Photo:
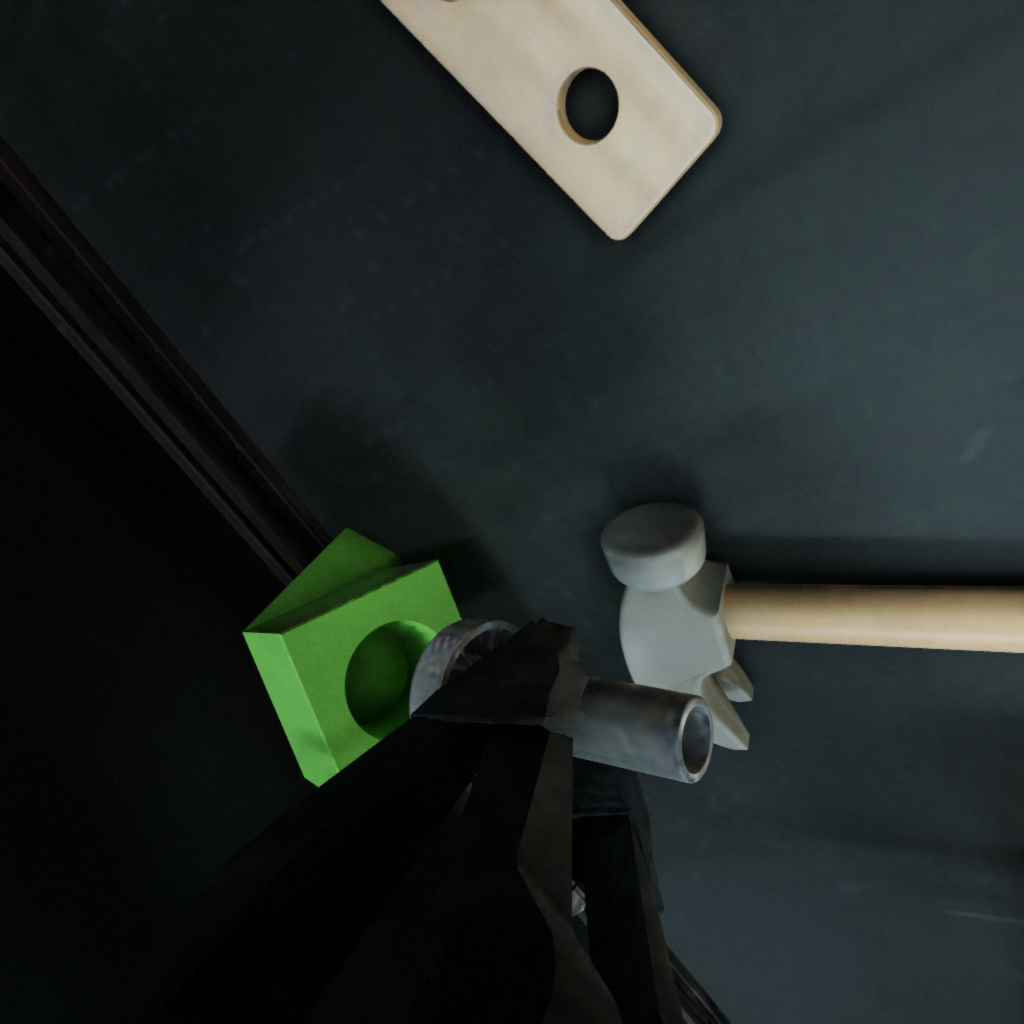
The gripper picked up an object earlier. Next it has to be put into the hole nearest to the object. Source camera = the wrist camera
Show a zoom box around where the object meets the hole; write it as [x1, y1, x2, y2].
[290, 350, 880, 940]
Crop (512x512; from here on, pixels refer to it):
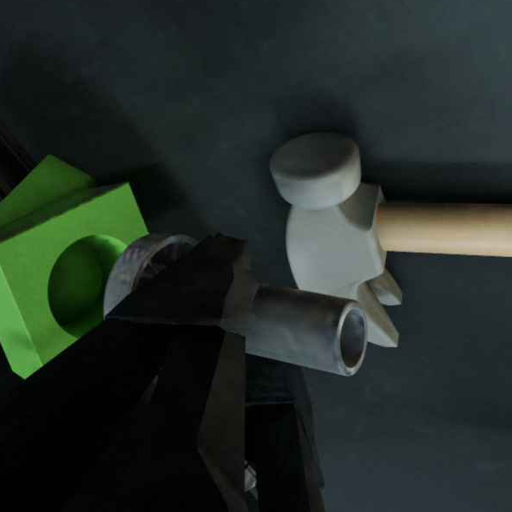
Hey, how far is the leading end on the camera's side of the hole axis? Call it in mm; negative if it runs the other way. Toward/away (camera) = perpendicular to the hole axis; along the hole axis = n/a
8.1
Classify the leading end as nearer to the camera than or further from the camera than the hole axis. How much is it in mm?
8.1 mm nearer
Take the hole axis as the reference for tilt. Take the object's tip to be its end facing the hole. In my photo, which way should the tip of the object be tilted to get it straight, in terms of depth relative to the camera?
Away from the camera
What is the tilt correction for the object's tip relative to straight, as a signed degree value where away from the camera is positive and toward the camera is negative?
+15.1°
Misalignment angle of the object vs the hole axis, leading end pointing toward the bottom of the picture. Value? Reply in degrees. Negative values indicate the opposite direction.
-1.3
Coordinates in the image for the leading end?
(148, 295)
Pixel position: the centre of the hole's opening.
(97, 286)
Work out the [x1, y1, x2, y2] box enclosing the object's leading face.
[100, 232, 189, 359]
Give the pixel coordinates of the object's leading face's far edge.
(188, 301)
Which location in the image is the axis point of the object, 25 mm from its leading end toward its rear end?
(225, 311)
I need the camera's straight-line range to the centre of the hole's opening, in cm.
19.2 cm
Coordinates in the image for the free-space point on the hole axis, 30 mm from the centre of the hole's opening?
(140, 293)
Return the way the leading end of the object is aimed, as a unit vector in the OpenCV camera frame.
[-0.75, 0.04, 0.66]
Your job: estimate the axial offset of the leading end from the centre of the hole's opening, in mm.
48.8
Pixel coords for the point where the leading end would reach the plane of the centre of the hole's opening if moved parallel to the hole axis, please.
(75, 282)
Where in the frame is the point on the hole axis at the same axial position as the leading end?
(174, 299)
